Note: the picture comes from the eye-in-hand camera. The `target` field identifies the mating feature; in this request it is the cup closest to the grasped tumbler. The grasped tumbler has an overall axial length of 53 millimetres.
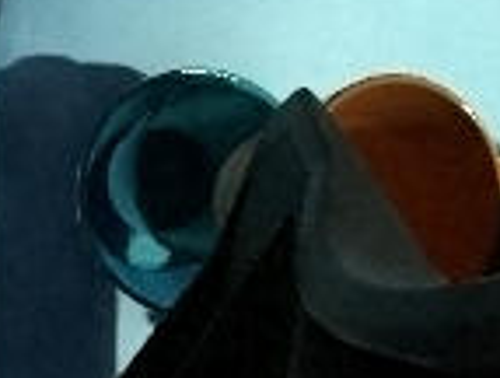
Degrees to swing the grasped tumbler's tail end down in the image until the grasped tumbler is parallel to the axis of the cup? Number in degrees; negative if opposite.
+1
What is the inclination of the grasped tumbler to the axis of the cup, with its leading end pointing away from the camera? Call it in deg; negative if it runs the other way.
-1
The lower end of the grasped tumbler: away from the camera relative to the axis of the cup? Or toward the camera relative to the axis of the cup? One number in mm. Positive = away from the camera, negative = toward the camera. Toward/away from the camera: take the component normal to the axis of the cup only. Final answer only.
+10
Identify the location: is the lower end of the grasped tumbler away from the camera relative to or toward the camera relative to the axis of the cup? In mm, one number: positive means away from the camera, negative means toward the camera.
+10
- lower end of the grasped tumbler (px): (279, 203)
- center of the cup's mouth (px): (222, 172)
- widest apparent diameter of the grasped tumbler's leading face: 142 px
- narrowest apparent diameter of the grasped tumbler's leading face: 130 px
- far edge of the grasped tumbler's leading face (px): (342, 199)
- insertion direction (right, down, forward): [-0.44, 0.06, 0.89]
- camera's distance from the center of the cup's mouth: 19.7 cm
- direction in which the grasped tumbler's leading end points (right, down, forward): [-0.45, 0.07, 0.89]
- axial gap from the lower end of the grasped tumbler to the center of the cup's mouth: 7 mm
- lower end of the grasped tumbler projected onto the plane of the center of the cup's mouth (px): (267, 203)
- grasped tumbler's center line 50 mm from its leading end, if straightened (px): (395, 202)
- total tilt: 1°
